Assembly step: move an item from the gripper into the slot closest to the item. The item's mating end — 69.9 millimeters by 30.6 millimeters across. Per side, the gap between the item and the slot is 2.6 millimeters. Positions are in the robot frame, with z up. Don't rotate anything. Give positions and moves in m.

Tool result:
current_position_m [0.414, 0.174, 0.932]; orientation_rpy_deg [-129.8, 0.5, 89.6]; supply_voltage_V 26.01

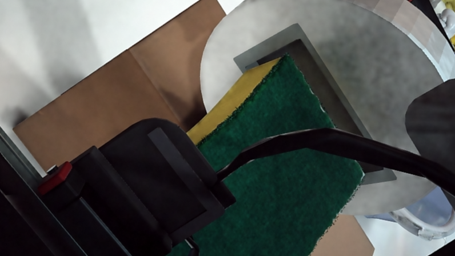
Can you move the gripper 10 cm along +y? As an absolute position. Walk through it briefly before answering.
Now at [0.414, 0.174, 0.932]
Move by [0.000, 0.100, 0.000]
x: 0.414 + 0.000 = 0.414
y: 0.174 + 0.100 = 0.274
z: 0.932 + 0.000 = 0.932
Answer: [0.414, 0.274, 0.932]
